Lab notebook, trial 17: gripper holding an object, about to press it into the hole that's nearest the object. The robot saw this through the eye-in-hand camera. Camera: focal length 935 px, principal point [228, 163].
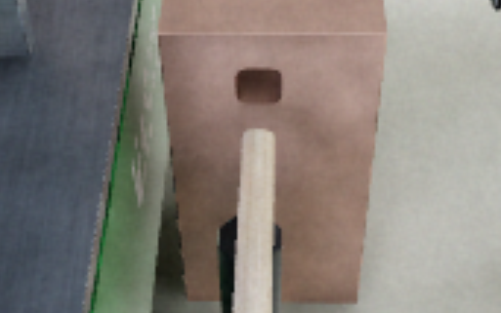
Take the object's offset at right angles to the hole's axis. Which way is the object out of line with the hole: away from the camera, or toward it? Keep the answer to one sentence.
It is out of line toward the camera.
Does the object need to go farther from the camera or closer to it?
Farther from the camera, by 2 mm.
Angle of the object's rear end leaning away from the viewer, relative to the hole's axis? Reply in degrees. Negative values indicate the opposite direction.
-6
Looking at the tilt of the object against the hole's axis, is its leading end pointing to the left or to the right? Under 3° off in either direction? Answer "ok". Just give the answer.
ok
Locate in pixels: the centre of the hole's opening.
[258, 86]
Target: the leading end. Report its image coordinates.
[258, 140]
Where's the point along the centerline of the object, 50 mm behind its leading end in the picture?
[253, 293]
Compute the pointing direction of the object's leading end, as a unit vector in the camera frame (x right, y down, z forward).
[0.05, -0.64, 0.77]
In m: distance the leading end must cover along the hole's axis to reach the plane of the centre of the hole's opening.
0.022 m
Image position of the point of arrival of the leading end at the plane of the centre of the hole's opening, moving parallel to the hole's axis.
[260, 81]
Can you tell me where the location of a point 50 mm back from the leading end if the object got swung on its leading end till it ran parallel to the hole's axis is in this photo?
[254, 308]
